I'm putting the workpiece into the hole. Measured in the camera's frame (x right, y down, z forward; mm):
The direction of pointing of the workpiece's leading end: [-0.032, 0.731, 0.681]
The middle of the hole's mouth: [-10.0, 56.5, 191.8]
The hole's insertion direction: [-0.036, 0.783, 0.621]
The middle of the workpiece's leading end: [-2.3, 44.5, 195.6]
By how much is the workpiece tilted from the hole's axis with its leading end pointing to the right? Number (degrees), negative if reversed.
0.2

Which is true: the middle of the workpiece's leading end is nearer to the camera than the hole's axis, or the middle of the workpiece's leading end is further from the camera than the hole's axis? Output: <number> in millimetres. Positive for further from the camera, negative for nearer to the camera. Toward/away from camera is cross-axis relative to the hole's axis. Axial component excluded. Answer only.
10.4

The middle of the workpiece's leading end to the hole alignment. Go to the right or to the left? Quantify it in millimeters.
left, 7.5 mm

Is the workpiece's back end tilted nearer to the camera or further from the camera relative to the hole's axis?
nearer
